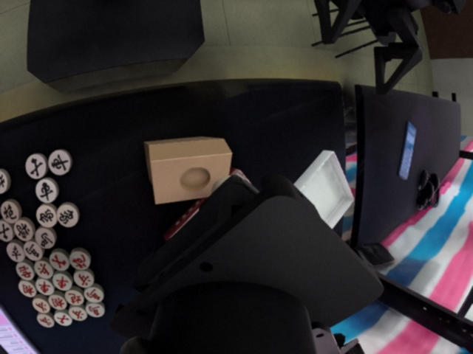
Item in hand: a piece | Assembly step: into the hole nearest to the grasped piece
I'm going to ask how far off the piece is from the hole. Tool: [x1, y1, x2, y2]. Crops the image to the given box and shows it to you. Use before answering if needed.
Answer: [160, 100, 300, 240]
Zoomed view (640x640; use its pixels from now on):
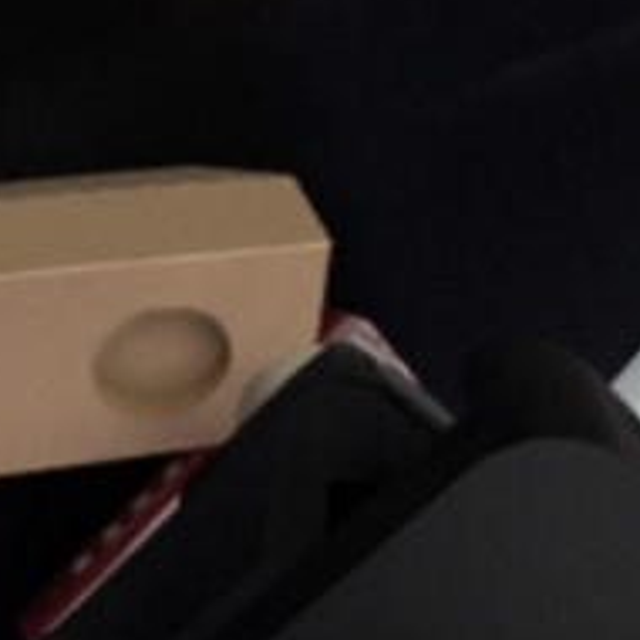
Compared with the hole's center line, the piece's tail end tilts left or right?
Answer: left
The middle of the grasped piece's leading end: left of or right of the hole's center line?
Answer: right
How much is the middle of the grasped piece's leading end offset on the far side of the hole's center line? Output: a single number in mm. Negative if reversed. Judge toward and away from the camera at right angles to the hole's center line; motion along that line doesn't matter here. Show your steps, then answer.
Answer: Leading end at (316, 412), hole at (161, 365)
Gap along the axis ≈ 37.6 mm
Pushed straight in, it lands at (251, 274)
Its miss has a component of 50.6 px towards the camera
Scale that way ≈ 4.03 px/mm
Offset = 50.6 / 4.03 = 12.6 mm
Answer: -12.6
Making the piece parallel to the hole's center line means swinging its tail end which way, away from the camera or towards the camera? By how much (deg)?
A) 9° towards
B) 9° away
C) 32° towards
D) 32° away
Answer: B
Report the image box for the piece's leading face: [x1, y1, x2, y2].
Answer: [233, 342, 397, 475]
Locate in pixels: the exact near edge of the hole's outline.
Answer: (138, 313)
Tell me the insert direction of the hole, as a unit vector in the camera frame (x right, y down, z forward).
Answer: [-0.34, -0.63, 0.70]
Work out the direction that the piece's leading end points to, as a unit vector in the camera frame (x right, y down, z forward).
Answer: [-0.18, -0.55, 0.81]
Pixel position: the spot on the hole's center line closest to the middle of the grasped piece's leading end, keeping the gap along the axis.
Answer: (211, 509)
